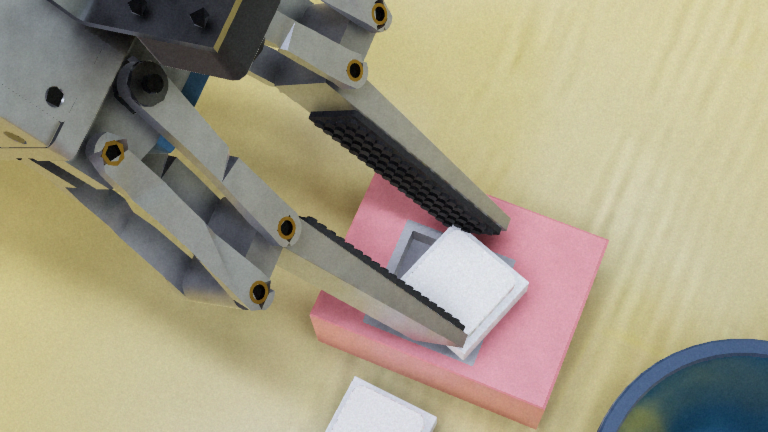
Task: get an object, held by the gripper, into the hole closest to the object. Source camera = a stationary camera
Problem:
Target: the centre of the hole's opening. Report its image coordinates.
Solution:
(439, 290)
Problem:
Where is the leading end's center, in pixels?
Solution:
(459, 294)
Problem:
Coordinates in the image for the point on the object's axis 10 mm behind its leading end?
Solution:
(459, 285)
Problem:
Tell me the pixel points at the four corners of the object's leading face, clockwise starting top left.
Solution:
(454, 230), (527, 290), (463, 361), (391, 297)
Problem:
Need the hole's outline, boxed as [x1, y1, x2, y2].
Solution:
[374, 230, 503, 353]
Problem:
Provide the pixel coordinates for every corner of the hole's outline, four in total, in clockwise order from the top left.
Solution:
(412, 230), (503, 265), (467, 353), (374, 316)
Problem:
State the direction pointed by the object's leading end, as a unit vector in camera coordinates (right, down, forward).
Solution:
[0.04, 0.34, 0.94]
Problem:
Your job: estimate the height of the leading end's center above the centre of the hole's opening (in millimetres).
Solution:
1.7
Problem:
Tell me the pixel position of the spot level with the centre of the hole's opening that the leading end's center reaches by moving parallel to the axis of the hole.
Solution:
(458, 295)
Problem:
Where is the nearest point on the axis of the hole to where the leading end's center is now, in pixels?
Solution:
(439, 289)
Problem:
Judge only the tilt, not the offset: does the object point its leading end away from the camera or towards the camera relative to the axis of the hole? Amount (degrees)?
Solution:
1° away
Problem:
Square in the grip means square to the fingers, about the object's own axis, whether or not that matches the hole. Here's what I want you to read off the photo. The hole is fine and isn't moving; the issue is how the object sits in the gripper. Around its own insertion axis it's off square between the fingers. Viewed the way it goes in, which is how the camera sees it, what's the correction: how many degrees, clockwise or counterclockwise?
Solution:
22 degrees counterclockwise
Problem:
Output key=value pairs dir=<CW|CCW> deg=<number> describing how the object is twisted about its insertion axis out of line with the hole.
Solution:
dir=CW deg=20
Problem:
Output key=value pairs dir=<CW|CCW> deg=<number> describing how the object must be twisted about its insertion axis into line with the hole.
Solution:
dir=CCW deg=20
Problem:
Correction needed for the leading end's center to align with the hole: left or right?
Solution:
Left
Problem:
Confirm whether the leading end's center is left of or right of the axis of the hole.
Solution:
Right
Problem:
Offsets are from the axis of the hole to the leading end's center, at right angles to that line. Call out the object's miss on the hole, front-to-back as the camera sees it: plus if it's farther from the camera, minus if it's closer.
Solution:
-1.3 mm
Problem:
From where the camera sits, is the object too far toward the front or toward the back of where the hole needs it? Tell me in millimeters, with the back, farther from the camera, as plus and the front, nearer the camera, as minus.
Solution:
-1.3 mm
